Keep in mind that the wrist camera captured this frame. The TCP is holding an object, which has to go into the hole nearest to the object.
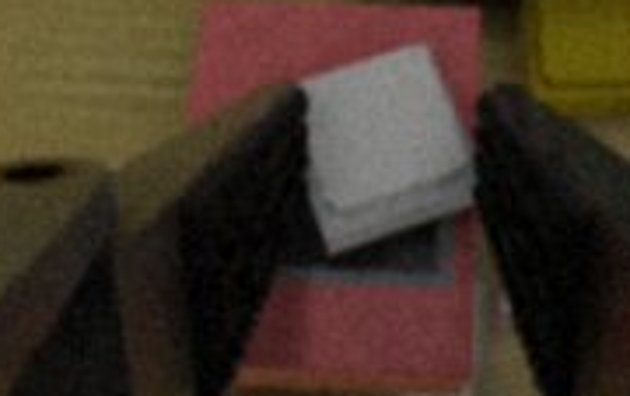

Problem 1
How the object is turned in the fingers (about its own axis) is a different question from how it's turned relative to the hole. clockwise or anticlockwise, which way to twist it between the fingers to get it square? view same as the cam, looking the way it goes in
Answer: clockwise
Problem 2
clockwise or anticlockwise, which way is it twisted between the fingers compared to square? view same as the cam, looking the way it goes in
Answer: anticlockwise
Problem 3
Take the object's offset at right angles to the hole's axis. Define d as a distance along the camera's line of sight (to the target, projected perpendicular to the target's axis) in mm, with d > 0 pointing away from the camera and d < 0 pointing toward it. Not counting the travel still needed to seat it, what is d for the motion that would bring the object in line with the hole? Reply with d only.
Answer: -4.7
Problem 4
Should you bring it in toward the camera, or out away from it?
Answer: In toward the camera
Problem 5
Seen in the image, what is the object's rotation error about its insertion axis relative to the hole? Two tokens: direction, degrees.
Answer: anticlockwise 23.4
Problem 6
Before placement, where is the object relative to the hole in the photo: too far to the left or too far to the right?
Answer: It's too far to the right.
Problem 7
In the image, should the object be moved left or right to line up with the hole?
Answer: Left
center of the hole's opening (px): [359, 192]
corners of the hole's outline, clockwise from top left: [287, 117], [442, 124], [436, 273], [272, 265]
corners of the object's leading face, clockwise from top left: [279, 117], [423, 69], [481, 202], [329, 255]
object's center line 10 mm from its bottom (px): [377, 135]
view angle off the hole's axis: 22.9°
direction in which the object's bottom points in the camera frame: [0.00, 0.27, 0.96]
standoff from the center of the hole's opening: 4.6 mm
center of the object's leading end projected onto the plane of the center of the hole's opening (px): [379, 168]
